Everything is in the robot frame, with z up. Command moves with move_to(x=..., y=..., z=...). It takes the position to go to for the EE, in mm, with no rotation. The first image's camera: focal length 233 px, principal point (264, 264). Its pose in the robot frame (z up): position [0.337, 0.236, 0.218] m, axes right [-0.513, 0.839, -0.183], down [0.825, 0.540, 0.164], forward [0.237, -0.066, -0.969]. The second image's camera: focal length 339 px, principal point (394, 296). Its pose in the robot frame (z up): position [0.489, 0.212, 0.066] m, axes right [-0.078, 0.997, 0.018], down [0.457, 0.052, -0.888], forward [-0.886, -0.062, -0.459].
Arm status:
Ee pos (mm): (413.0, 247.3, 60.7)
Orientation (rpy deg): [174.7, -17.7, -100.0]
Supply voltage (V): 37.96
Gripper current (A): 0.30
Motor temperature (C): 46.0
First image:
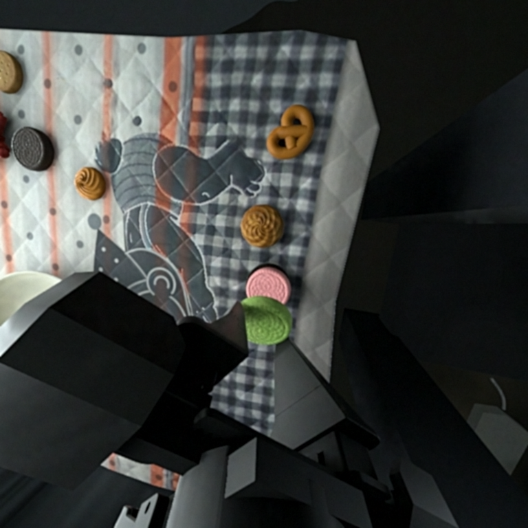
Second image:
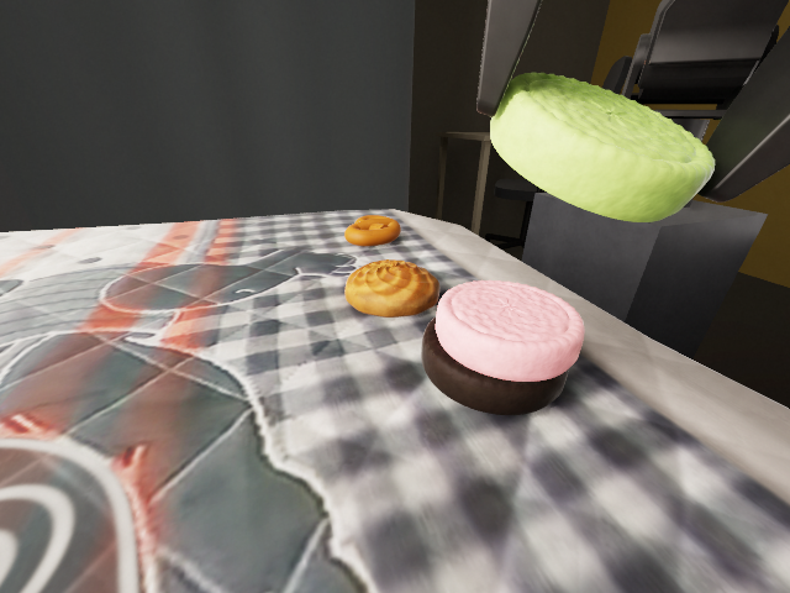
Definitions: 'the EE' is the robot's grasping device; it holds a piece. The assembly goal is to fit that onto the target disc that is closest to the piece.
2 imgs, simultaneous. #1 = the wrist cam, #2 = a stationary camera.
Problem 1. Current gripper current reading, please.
0.30 A

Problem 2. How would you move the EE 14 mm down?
move_to(x=413.0, y=247.3, z=46.7)
